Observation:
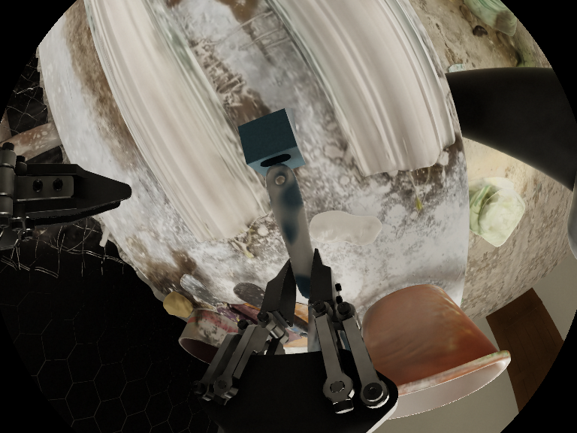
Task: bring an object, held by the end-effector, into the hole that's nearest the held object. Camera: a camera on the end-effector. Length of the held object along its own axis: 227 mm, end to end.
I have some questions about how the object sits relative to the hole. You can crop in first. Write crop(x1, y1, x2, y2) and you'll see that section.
crop(170, 120, 330, 280)
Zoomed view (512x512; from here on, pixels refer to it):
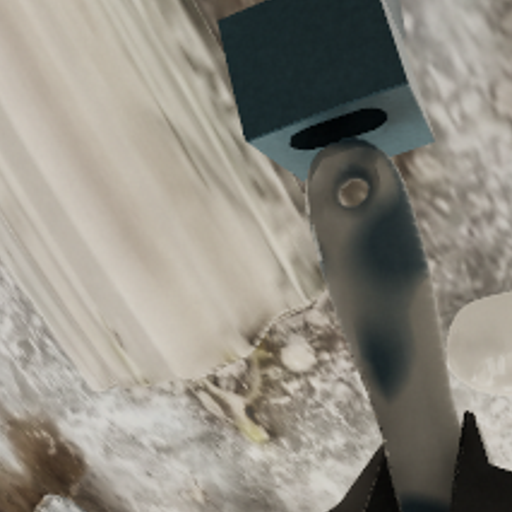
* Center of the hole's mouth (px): (338, 129)
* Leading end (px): (340, 143)
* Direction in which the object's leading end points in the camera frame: [-0.28, -0.94, 0.18]
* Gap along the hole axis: 3 mm
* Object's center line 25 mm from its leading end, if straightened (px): (366, 235)
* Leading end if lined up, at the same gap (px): (341, 140)
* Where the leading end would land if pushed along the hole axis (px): (337, 133)
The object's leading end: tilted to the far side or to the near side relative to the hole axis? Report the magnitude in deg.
Far side, 5 degrees
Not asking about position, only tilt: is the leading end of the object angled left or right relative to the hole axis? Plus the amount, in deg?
Left, 1 degree
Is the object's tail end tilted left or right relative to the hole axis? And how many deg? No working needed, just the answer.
Right, 1 degree
